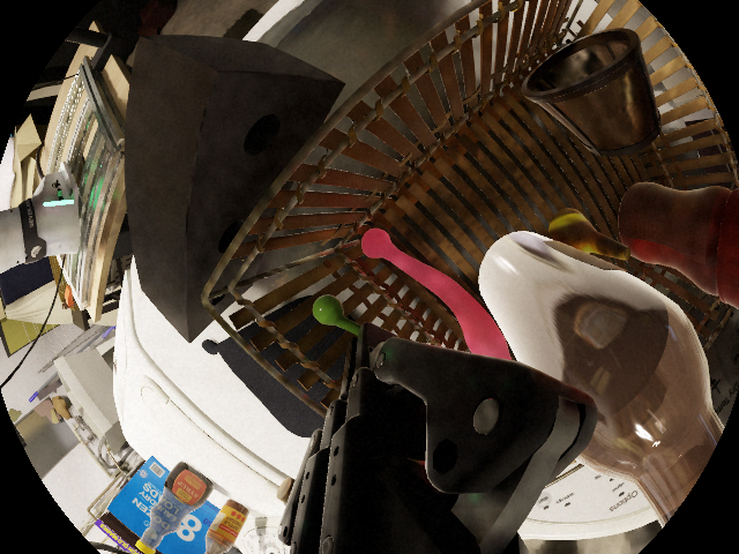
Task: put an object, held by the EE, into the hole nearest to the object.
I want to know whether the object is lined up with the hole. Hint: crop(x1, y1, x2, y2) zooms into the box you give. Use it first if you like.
crop(210, 180, 410, 380)
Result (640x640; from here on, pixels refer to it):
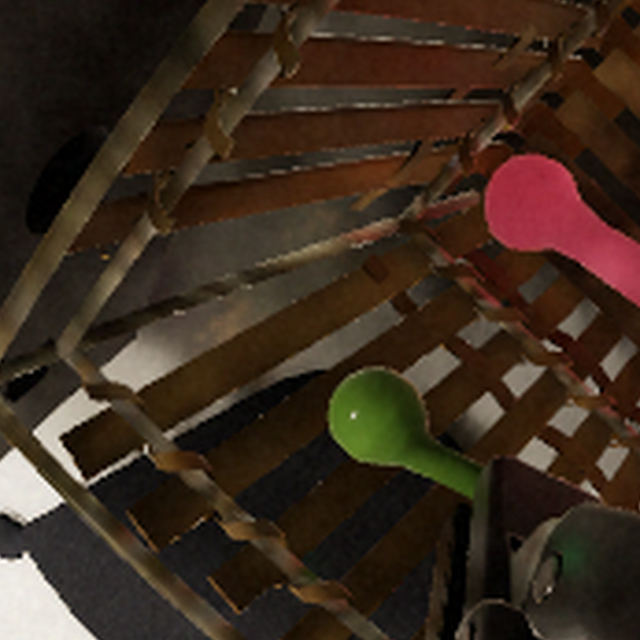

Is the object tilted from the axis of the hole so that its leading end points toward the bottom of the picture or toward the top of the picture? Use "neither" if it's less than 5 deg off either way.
neither
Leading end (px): (339, 385)
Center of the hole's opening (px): (68, 181)
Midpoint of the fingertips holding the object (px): (523, 513)
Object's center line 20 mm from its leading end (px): (437, 466)
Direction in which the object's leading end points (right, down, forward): [-0.75, -0.65, -0.11]
